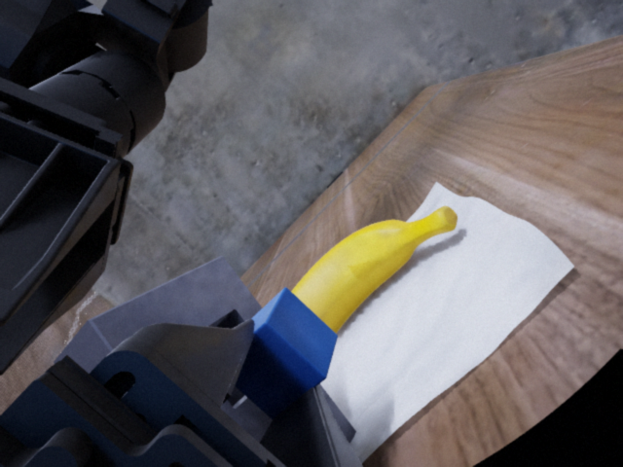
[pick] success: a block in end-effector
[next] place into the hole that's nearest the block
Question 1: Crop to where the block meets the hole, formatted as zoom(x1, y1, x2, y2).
zoom(100, 177, 390, 467)
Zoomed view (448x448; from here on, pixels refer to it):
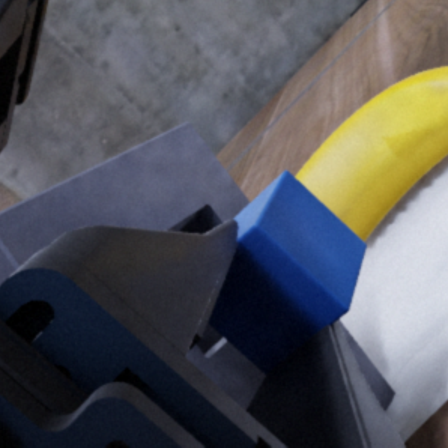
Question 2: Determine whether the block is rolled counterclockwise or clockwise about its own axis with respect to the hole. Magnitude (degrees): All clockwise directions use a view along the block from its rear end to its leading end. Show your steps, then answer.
Across its leading end, its midline runs from [197, 263] to [281, 339]
Matched to the hole, that would run from [203, 257] to [277, 347]
So it's rolled about 14° counterclockwise
Final answer: Counterclockwise, 14°
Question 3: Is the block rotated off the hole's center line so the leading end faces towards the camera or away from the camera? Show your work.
Leading end at [240, 301]
20 mm back along its center line: [298, 250]
If it were straight, that would be at [294, 261]
The difference has a component of 11.9 px away from the camera
At about 3.22 px/mm, that's 11.9 / 3.22 = 3.7 mm
Its rear end leans asin(3.7 / 20) = 11° that way, so its leading end points towards the camera
Final answer: Towards
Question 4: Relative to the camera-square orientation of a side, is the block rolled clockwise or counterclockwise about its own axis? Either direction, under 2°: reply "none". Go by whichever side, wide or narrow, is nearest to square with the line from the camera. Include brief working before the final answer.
Across its leading end, its midline runs from [197, 263] to [281, 339]
Square to the camera, that would run from [203, 257] to [277, 347]
So it's rolled about 14° counterclockwise
Final answer: Counterclockwise
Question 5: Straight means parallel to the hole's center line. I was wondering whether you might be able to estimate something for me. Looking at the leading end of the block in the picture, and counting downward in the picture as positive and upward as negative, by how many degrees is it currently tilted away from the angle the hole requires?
+3°
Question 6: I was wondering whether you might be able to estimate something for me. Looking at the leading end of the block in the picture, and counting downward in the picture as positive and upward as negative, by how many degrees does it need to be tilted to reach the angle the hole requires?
-3°
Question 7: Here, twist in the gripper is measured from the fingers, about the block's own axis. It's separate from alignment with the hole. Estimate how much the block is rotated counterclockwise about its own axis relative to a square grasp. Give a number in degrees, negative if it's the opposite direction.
0
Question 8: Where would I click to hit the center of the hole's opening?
[207, 275]
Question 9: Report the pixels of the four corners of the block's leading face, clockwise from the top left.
[216, 234], [295, 306], [266, 378], [176, 296]
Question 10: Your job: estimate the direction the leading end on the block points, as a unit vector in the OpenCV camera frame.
[-0.67, 0.65, 0.37]
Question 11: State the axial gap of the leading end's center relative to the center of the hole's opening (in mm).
5.5 mm
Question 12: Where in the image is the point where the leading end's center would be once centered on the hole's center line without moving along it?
[221, 265]
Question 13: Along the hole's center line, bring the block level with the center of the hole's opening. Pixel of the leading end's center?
[226, 311]
